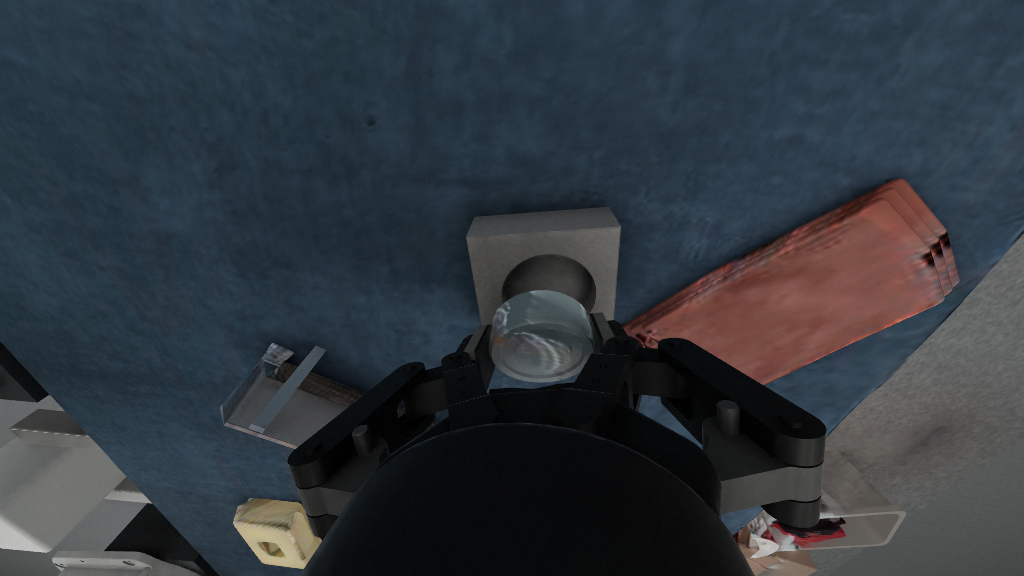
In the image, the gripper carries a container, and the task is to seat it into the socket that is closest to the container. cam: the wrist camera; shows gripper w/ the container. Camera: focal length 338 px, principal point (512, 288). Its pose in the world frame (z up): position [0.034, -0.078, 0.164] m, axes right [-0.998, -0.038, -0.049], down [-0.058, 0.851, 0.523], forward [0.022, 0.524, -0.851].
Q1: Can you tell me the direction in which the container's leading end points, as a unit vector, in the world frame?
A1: [0.04, -0.21, -0.98]

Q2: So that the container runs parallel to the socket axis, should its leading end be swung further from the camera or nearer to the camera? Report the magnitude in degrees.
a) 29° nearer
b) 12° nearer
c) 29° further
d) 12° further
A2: d

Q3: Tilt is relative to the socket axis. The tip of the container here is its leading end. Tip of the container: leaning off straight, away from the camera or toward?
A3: Toward

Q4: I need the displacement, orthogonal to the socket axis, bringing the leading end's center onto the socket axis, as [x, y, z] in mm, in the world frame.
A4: [-4.6, -6.5, 0.0]

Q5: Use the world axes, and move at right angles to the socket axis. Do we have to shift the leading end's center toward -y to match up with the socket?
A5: Yes

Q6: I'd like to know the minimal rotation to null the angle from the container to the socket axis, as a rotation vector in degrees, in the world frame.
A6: [12, 2, 0]

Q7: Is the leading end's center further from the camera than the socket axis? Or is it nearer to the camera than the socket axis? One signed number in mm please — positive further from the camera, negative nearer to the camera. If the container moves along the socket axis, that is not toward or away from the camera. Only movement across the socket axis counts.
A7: 5.8

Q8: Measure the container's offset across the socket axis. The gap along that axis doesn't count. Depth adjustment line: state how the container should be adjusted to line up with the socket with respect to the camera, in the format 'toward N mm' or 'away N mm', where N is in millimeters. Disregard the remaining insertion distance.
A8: toward 5.8 mm

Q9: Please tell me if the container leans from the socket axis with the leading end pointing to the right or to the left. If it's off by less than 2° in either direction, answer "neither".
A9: neither
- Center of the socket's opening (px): (548, 296)
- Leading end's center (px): (540, 321)
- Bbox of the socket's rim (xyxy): [501, 254, 596, 333]
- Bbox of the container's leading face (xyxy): [493, 288, 586, 349]
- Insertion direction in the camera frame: [0.05, -0.52, 0.85]
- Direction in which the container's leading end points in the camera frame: [0.02, -0.69, 0.72]
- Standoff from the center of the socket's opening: 15.4 mm
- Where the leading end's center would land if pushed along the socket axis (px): (539, 305)
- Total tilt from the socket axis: 13°
